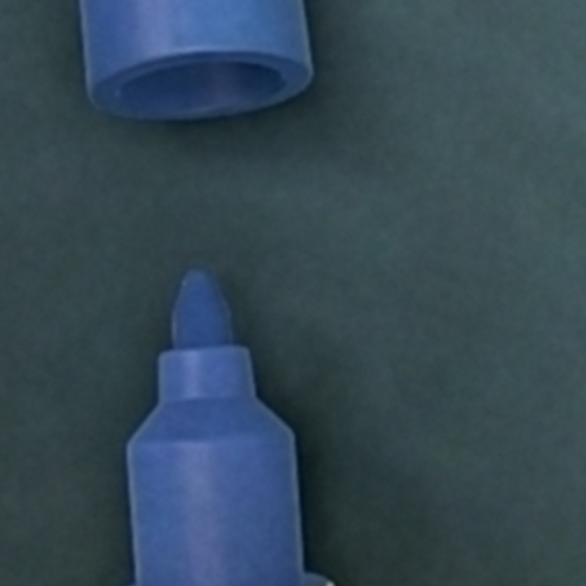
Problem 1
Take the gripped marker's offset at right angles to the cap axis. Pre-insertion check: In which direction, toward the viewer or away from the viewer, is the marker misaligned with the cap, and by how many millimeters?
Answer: Toward the viewer, 4 mm

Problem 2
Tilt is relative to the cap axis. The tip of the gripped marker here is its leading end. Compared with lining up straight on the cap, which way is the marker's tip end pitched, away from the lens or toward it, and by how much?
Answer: Away from the lens, 4°

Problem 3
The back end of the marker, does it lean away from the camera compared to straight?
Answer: No

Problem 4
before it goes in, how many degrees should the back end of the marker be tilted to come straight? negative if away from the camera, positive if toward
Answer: -4°

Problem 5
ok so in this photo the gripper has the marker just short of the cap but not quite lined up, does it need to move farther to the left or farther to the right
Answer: farther to the right

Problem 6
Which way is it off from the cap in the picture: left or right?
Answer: Left

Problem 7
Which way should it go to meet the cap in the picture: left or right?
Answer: Right
